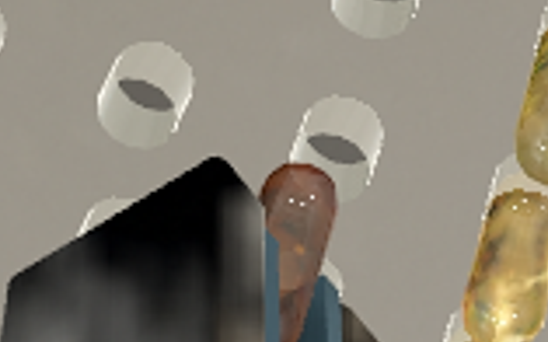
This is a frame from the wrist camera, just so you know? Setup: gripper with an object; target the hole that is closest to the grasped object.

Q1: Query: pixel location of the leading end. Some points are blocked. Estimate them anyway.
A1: (306, 174)
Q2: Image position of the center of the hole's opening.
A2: (329, 168)
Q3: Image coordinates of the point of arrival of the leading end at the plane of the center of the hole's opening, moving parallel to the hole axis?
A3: (311, 161)
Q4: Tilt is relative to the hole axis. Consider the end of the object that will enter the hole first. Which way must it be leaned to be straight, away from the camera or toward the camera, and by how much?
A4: Away from the camera, 8.7°
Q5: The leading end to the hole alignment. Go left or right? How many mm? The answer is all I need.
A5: Right, 1.5 mm
